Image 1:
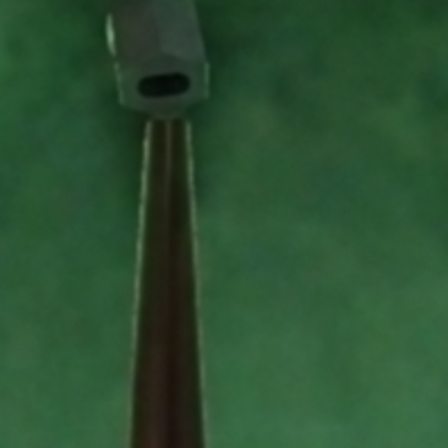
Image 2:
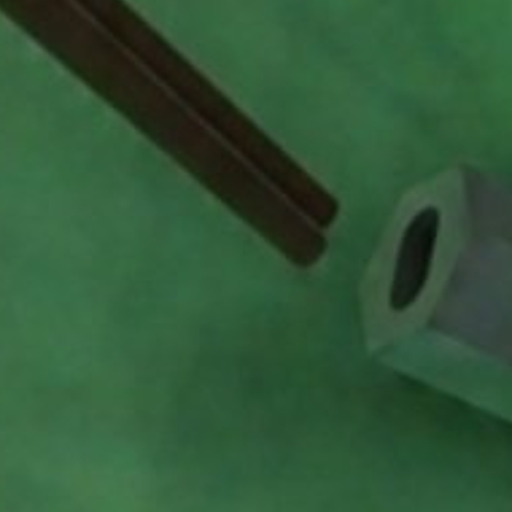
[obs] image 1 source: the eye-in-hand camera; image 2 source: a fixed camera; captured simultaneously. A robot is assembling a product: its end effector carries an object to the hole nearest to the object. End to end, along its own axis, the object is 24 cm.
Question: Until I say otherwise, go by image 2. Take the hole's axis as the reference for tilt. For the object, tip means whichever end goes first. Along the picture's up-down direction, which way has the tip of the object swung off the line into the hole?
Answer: Downward
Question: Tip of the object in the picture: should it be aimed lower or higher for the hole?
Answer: higher
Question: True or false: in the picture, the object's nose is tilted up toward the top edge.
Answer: False
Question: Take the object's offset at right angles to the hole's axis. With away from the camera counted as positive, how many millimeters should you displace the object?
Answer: -3.4 mm
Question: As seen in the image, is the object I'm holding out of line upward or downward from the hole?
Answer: downward
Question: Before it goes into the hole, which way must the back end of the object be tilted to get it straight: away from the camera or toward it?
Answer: The back end must be tilted 14° away from the camera.
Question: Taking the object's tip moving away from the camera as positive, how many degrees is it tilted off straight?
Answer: 14°
